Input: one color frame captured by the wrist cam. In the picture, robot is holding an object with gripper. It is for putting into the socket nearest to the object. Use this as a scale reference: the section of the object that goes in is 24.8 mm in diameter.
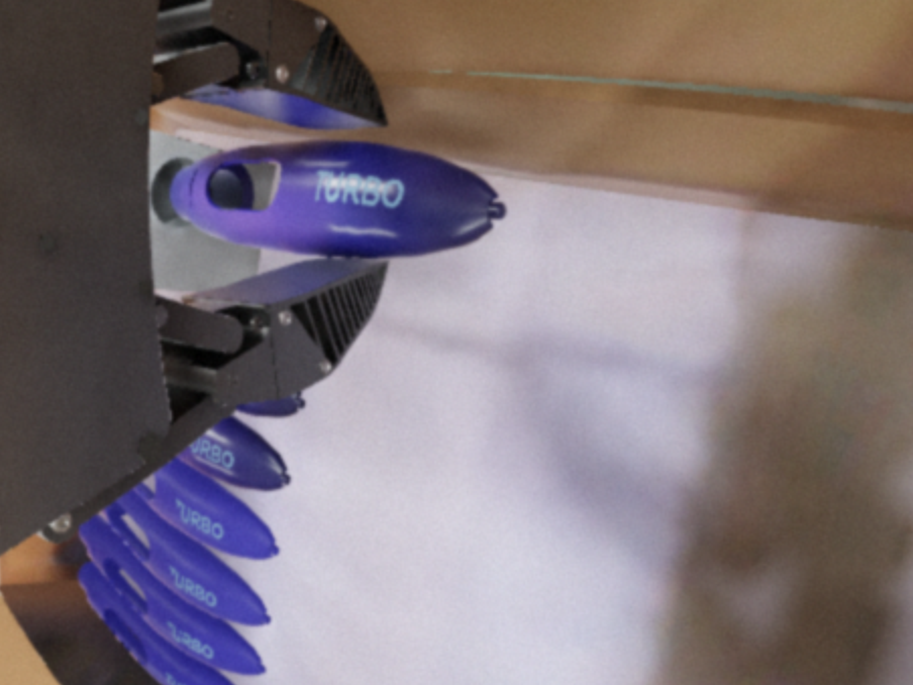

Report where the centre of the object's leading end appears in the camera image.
[192, 193]
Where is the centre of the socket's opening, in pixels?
[179, 192]
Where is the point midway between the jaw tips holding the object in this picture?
[353, 193]
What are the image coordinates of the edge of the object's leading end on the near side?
[169, 187]
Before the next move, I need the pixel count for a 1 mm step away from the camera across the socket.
1.8
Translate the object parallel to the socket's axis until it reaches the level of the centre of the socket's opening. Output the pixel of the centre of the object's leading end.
[190, 192]
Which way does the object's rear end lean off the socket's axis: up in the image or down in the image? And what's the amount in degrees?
up, 5 degrees
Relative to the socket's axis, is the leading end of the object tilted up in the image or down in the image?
down
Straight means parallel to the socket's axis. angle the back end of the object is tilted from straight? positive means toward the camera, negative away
+6°
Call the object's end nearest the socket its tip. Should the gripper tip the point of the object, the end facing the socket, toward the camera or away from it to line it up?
Toward the camera
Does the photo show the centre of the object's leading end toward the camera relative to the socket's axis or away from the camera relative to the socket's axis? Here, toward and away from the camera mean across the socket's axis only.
away
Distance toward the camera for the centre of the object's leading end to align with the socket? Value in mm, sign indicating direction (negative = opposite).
5.5
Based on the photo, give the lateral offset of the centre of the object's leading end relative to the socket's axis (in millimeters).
5.6 mm
